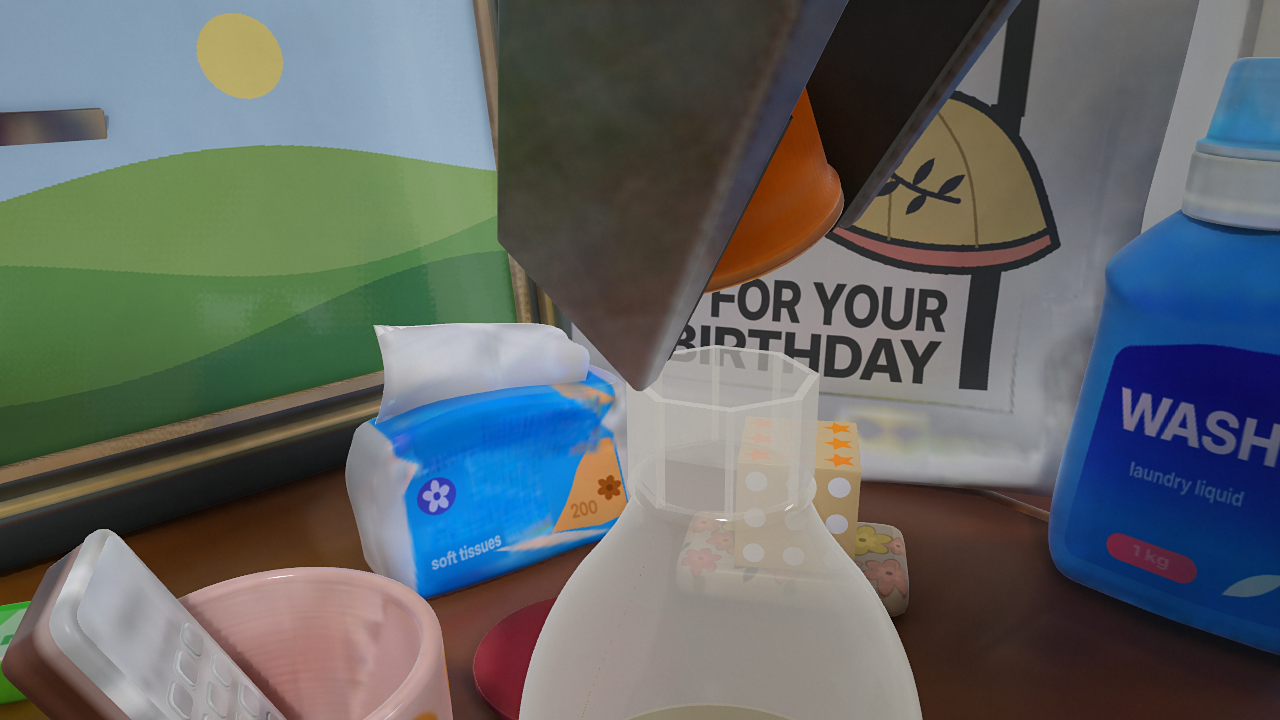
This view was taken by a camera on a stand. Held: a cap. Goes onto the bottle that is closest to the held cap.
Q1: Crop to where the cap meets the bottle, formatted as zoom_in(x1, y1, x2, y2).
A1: zoom_in(490, 110, 870, 490)
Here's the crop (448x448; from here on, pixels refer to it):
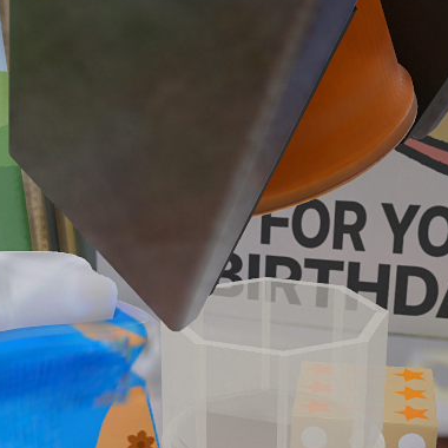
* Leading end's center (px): (275, 145)
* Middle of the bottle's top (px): (274, 311)
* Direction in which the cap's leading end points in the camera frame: [0.34, 0.80, 0.50]
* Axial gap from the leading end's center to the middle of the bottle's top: 21.3 mm
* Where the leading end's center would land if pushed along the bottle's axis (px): (271, 314)
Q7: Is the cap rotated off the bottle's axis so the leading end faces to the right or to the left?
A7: Right
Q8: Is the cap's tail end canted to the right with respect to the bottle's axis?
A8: No
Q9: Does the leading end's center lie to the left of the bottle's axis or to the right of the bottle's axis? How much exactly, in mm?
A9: Left, 0.4 mm
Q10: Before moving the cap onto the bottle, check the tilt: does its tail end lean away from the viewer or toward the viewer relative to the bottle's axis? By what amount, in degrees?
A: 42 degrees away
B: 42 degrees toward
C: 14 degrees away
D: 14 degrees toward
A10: D
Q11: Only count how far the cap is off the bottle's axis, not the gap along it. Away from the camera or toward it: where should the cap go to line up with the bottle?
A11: Away from it
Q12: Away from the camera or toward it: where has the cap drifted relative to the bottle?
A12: Toward it
